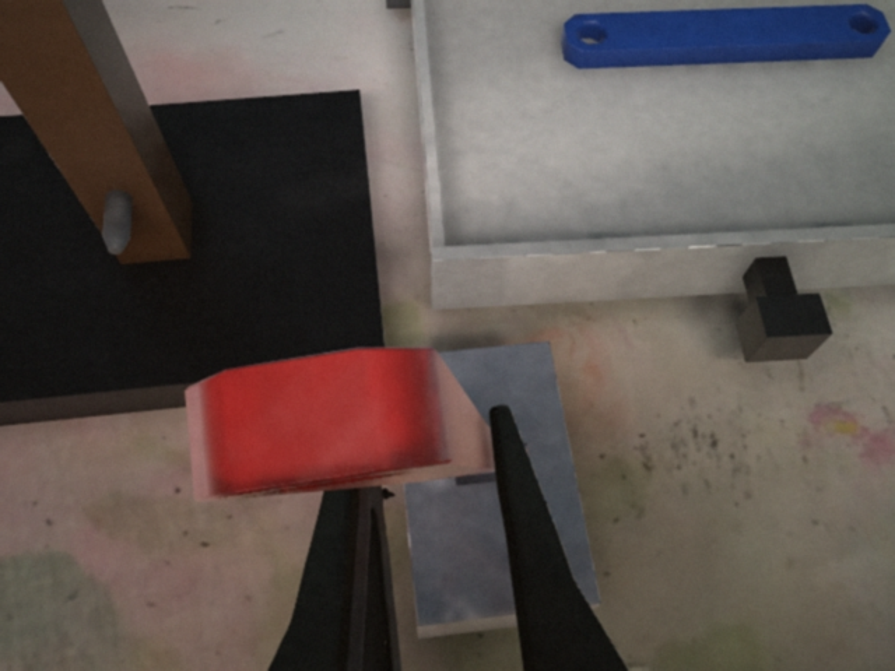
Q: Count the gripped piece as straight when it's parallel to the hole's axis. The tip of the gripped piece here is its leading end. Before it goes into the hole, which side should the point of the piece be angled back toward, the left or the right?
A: It should be angled back toward the left.
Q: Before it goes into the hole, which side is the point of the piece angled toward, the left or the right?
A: It's angled toward the right.
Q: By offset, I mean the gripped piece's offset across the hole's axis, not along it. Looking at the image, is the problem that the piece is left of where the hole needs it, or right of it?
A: It's left of it.
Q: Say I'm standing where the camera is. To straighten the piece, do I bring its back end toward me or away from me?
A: Away
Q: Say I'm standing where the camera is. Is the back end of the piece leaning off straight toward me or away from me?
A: Toward
